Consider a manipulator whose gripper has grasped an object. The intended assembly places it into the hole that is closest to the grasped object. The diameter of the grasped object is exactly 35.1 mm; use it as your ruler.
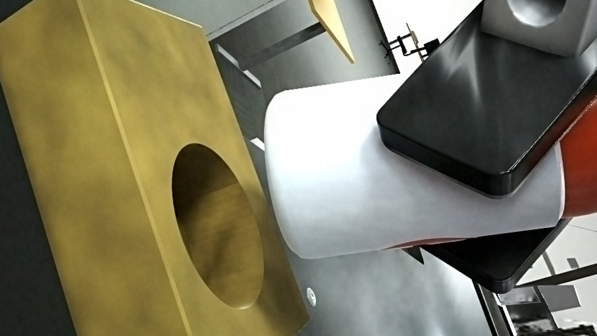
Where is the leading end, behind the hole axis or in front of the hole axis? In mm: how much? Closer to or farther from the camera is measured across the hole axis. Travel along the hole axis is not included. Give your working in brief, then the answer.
Leading end at (286, 175), hole at (221, 222)
Gap along the axis ≈ 15.4 mm
Pushed straight in, it lands at (224, 198)
Its miss has a component of 10.1 px away from the viewer
Scale that way ≈ 1.95 px/mm
Offset = 10.1 / 1.95 = 5.2 mm
Answer: Behind, 5.2 mm

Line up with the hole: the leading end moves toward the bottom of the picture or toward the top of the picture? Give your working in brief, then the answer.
Leading end at (286, 175), hole at (221, 222)
Gap along the axis ≈ 15.4 mm
Pushed straight in, it lands at (224, 198)
Its miss has a component of 21.7 px toward the top of the picture
Scale that way ≈ 4.6 px/mm
Offset = 21.7 / 4.6 = 4.7 mm
Answer: Down

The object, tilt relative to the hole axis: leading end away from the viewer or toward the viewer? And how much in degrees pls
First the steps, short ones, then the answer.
If it were straight, the object would be seen about 72° from end-on
It's seen about 76° from end-on
Its back end leans 76 - 72 = 4° away from the viewer, so its leading end points toward the viewer
Answer: Toward, 4°

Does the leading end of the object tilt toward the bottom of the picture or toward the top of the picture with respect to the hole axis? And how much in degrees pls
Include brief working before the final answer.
Leading end at (286, 175)
50 mm back along its center line: (568, 135)
If it were straight, that would be at (553, 76)
The difference has a component of 61.4 px toward the bottom of the picture
At about 5.93 px/mm, that's 61.4 / 5.93 = 10.4 mm
Its back end leans asin(10.4 / 50) = 12° that way, so its leading end points toward the top of the picture
Answer: Up, 12°
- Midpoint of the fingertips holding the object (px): (443, 214)
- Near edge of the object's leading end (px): (264, 183)
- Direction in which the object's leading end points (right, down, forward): [-0.90, 0.16, 0.41]
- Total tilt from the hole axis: 13°
